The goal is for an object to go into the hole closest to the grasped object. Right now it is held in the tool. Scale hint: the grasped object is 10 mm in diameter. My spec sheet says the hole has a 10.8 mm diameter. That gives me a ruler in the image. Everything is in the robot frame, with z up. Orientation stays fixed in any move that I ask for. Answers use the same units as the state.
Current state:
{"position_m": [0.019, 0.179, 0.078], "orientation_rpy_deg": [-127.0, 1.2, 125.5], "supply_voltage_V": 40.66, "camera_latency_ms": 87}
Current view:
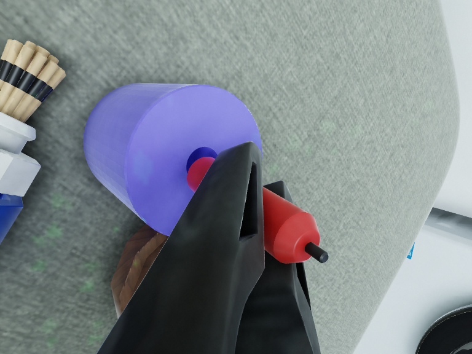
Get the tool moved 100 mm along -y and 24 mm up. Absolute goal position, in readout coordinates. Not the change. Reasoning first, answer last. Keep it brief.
Now at [0.019, 0.179, 0.078]
Move by [0.000, -0.100, 0.024]
x: 0.019 + 0.000 = 0.019
y: 0.179 - 0.100 = 0.079
z: 0.078 + 0.024 = 0.102
Answer: [0.019, 0.079, 0.102]
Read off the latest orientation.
[-127.0, 1.2, 125.5]
